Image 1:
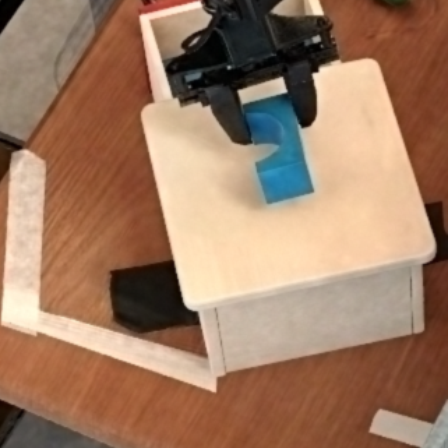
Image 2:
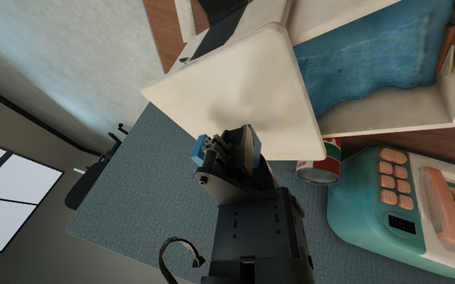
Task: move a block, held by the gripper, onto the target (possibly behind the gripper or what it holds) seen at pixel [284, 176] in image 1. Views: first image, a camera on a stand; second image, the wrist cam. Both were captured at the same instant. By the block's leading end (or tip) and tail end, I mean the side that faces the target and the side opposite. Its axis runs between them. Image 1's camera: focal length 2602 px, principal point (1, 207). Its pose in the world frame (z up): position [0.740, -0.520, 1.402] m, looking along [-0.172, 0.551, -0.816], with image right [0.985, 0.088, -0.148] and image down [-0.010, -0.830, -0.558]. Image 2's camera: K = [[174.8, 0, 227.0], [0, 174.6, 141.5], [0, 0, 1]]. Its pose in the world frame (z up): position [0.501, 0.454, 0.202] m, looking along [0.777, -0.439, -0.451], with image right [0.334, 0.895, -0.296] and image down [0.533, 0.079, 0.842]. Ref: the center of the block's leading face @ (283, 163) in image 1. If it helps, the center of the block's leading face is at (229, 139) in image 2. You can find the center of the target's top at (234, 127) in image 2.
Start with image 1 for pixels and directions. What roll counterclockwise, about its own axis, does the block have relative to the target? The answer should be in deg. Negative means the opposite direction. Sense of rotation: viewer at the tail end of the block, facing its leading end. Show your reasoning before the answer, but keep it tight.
Across its leading end, its midline runs from (259, 169) to (306, 157)
Matched to the target, that would run from (259, 170) to (306, 157)
So it's rolled about 2° clockwise
Answer: -2
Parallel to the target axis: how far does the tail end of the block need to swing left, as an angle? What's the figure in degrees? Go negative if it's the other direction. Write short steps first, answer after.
Leading end at (283, 163)
20 mm back along its center line: (276, 141)
If it were straight, that would be at (281, 144)
The difference has a component of 4.5 px left
At about 1.69 px/mm, that's 4.5 / 1.69 = 2.7 mm
Its tail end leans asin(2.7 / 20) = 8° that way, so its leading end points right
Answer: -8
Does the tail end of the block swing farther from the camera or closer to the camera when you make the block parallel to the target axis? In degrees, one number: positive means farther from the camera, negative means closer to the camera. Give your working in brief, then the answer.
Leading end at (283, 163)
20 mm back along its center line: (276, 141)
If it were straight, that would be at (281, 144)
The difference has a component of 4.0 px farther from the camera
At about 1.37 px/mm, that's 4.0 / 1.37 = 2.9 mm
Its tail end leans asin(2.9 / 20) = 8° that way, so its leading end points closer to the camera
Answer: -8
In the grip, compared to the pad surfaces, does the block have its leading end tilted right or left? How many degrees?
0 degrees
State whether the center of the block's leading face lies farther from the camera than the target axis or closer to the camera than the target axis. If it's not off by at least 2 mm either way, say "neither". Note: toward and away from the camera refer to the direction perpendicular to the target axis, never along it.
neither
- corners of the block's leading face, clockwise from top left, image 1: (252, 135), (298, 123), (314, 192), (267, 205)
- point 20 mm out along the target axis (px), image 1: (282, 157)
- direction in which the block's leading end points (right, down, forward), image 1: [0.28, 0.65, 0.70]
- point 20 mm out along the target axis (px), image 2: (228, 143)
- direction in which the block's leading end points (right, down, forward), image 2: [0.22, -0.76, 0.61]
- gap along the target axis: 15.1 mm
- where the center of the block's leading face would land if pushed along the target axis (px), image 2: (233, 127)
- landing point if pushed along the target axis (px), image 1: (284, 178)
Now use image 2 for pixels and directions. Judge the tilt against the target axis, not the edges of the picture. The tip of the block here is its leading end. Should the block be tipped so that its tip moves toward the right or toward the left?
Its tip should move toward the right.
